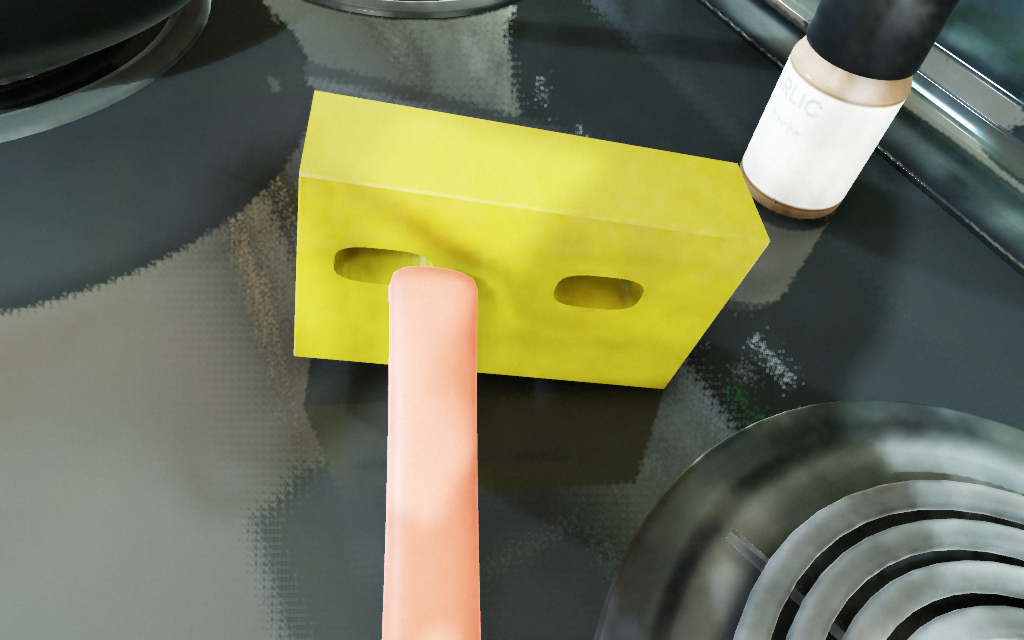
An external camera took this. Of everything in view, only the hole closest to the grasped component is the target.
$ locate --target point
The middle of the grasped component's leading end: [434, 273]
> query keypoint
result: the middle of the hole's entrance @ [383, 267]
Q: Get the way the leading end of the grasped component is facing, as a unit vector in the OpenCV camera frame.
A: [-0.07, -0.73, 0.68]
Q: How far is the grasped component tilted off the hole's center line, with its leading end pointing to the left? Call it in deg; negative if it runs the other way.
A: 0
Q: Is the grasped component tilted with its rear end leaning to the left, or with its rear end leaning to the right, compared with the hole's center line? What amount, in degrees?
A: 0 degrees
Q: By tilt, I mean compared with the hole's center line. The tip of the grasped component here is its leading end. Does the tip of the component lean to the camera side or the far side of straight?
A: It leans to the far side, by 3°.
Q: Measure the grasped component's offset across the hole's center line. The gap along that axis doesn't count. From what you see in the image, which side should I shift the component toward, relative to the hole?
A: The left
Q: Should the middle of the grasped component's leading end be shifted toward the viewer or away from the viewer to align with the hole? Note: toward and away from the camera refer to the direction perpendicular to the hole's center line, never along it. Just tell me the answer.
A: Away
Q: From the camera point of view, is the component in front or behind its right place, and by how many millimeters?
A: In front, 5 mm
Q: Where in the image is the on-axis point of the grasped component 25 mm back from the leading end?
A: [433, 356]
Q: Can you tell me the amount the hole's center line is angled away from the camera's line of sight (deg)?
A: 46 degrees
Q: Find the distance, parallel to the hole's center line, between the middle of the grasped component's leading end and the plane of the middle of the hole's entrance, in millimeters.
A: 6 mm
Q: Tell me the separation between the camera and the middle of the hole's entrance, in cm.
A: 17.4 cm
